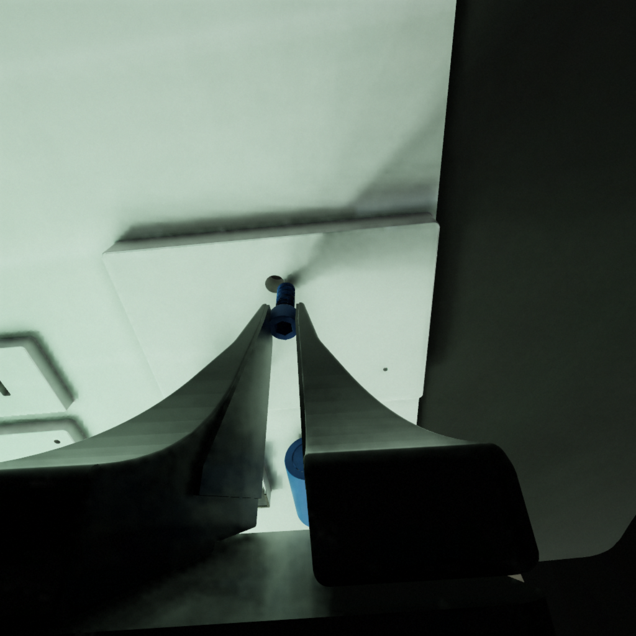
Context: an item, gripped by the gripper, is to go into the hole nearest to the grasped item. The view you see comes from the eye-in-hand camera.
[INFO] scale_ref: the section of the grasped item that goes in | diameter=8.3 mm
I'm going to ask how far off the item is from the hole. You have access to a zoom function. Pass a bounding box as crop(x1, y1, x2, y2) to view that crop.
crop(230, 260, 330, 360)
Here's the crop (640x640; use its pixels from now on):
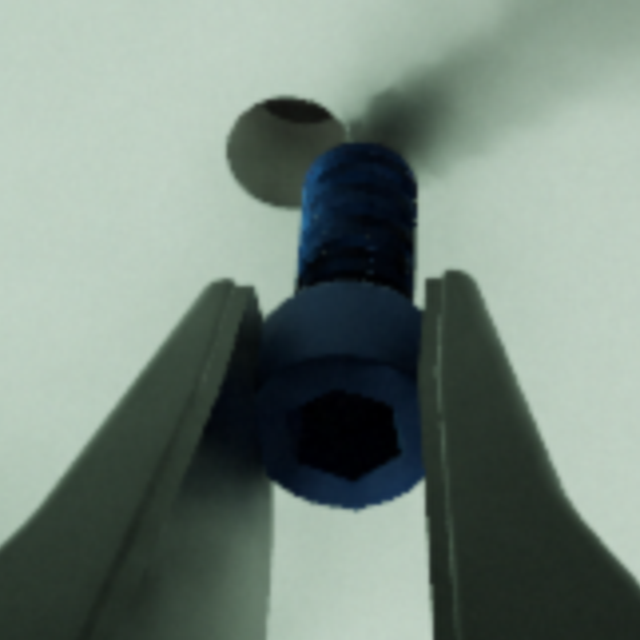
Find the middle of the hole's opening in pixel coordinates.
(289,154)
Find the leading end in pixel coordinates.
(360,185)
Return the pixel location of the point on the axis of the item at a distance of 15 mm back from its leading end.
(351,307)
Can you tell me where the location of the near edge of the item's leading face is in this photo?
(367,136)
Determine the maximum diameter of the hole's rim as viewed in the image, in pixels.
124
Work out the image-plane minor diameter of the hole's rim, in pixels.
109
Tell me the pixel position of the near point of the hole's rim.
(296,98)
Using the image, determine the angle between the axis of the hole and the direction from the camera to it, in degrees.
28
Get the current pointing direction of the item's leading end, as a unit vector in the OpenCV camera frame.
[-0.03, -0.61, 0.79]
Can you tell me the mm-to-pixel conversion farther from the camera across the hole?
12.1
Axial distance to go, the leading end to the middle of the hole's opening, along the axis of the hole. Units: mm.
3.1 mm
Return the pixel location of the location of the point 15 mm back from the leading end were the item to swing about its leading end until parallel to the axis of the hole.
(348,290)
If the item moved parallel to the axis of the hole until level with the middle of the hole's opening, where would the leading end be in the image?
(362,165)
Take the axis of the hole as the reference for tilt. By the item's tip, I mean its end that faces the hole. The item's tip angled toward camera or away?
toward
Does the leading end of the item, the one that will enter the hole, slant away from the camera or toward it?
toward
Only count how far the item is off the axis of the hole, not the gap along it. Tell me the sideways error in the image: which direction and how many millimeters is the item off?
Right, 5.4 mm
